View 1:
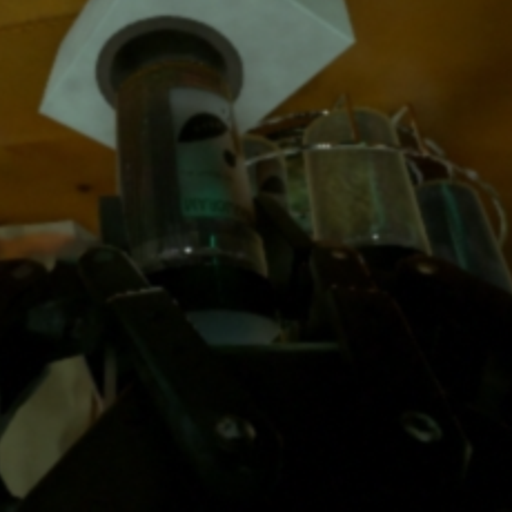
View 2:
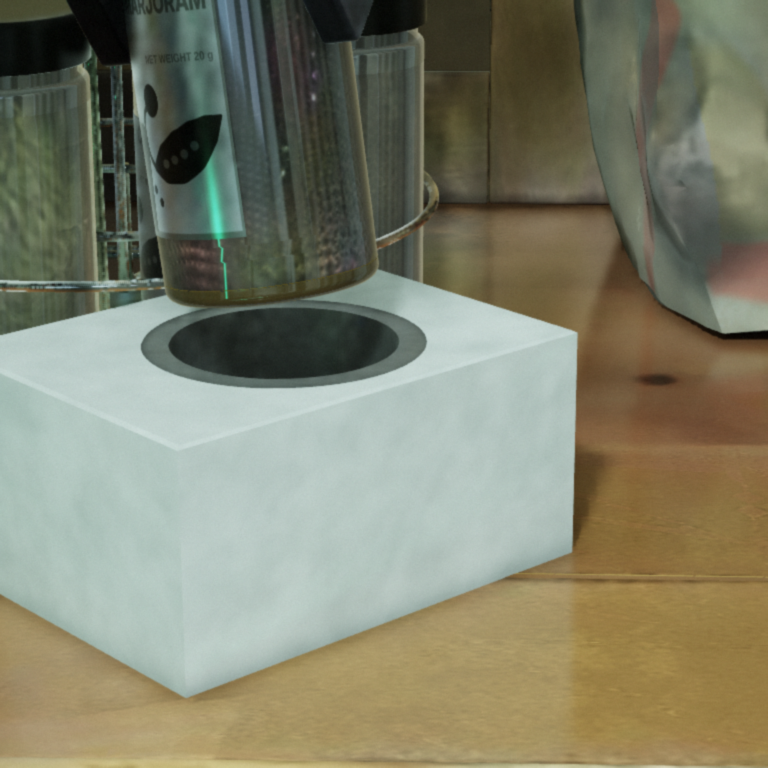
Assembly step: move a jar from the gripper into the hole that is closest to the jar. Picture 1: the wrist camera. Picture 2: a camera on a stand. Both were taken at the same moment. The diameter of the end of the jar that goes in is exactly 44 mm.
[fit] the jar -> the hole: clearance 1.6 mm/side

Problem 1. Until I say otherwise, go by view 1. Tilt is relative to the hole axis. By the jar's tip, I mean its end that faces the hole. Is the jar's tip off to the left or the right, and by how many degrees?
The left, 8.5°

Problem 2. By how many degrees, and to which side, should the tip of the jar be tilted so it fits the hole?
8.5° to the right

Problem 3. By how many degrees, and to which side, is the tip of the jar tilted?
8.5° to the left

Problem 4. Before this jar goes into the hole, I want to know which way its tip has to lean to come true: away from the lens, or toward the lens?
Away from the lens

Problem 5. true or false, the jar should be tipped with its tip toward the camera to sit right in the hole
false

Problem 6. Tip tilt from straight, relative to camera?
4.3° toward the camera.

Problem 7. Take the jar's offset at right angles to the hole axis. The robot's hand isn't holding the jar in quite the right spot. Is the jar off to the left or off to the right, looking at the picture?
It's off to the right.

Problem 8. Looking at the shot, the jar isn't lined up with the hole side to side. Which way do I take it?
Left

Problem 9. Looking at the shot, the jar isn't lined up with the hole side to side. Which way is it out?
Right
